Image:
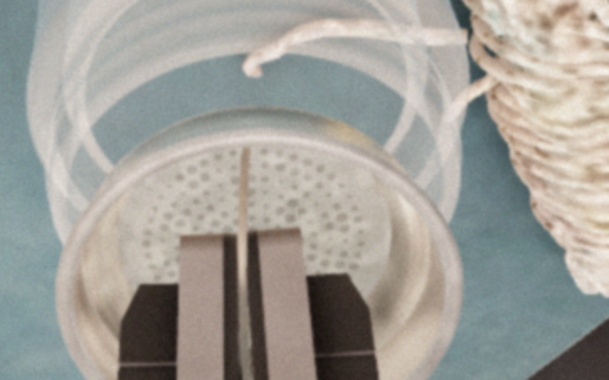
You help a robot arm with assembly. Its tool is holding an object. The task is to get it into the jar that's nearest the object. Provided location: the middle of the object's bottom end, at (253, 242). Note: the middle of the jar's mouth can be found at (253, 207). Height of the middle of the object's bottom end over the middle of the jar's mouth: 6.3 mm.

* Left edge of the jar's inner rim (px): (67, 222)
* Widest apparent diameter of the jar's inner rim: 380 px
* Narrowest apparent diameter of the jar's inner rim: 267 px
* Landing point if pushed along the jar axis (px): (250, 210)
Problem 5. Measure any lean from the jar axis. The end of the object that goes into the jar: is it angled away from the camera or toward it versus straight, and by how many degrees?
Away from the camera, 12.0°
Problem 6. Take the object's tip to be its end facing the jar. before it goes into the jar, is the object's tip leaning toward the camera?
no
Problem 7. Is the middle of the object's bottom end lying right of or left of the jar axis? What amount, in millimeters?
Left, 0.4 mm
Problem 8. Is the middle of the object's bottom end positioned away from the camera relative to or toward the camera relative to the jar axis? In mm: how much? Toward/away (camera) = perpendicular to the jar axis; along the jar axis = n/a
Away, 0.6 mm
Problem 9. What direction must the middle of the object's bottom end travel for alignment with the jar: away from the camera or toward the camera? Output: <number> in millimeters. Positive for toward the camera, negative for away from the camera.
0.6
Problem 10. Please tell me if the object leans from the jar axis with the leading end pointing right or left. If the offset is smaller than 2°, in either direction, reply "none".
none
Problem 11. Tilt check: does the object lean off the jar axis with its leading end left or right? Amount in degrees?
Right, 0.6°
